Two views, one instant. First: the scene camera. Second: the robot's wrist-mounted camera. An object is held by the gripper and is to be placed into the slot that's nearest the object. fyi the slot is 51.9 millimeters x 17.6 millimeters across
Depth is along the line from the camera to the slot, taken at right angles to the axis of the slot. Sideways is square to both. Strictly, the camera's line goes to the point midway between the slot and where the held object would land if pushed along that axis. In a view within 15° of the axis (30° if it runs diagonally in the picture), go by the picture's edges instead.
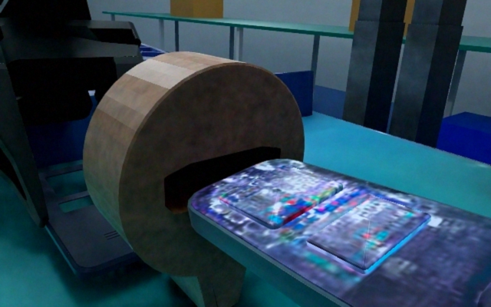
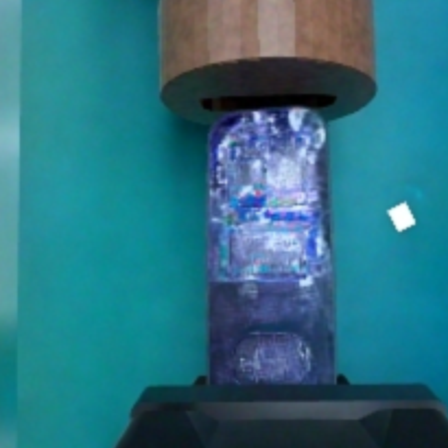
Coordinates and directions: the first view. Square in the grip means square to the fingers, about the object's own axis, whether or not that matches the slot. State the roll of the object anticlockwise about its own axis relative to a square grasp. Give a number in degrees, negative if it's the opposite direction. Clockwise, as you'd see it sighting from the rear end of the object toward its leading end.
9

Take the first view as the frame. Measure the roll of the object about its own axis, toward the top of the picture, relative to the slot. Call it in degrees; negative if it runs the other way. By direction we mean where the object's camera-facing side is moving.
-8

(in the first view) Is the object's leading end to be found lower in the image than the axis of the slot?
Yes

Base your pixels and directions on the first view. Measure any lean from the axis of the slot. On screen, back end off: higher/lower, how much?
Higher, 4°

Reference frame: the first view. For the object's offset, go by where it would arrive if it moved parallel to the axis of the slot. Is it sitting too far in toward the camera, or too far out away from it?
Too far out away from it

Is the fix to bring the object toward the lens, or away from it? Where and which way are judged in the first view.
Toward the lens, 1.2 mm.

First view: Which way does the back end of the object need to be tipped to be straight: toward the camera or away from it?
The back end needs to be tipped away from the camera.

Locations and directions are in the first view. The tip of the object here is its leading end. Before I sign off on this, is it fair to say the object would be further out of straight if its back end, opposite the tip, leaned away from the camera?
No
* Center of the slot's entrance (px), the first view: (228,176)
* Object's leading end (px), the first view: (232,185)
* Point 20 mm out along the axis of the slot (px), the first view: (264,197)
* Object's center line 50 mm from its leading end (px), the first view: (345,236)
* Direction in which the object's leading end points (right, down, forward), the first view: [-0.62, -0.21, 0.75]
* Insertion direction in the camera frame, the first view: [-0.63, -0.30, 0.72]
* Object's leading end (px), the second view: (267,111)
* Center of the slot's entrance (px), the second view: (268,102)
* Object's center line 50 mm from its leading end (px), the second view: (269,238)
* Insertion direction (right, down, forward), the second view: [-0.02, -1.00, 0.04]
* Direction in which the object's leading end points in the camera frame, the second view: [-0.01, -0.99, 0.14]
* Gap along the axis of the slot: 2.8 mm
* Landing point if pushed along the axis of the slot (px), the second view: (267,104)
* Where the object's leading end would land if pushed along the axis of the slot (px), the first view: (227,182)
